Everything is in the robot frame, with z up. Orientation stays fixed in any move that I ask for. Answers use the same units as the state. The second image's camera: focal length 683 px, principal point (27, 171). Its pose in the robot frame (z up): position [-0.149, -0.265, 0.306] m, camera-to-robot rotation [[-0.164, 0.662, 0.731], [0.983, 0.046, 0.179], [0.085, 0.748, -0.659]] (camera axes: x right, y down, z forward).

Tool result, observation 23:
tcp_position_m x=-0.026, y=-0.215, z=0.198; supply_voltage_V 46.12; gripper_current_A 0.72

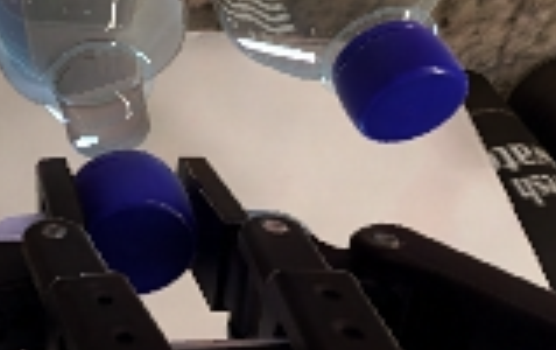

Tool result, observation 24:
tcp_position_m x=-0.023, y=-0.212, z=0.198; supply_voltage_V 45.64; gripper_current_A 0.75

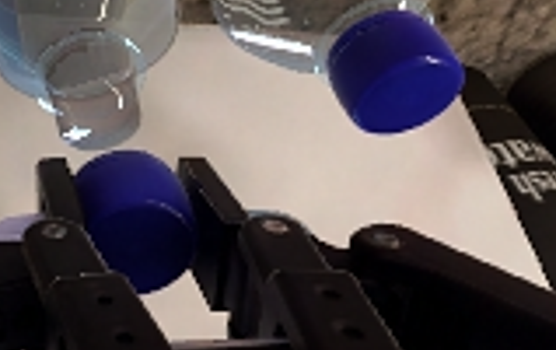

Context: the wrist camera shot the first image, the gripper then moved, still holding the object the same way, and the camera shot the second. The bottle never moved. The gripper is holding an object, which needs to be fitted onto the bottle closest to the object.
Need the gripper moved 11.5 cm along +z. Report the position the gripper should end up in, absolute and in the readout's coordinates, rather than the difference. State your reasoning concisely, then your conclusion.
Now at x=-0.023, y=-0.212, z=0.198
Move by x=0.000, y=0.000, z=0.115
x: -0.023 + 0.000 = -0.023
y: -0.212 + 0.000 = -0.212
z: 0.198 + 0.115 = 0.313
So: x=-0.023, y=-0.212, z=0.313
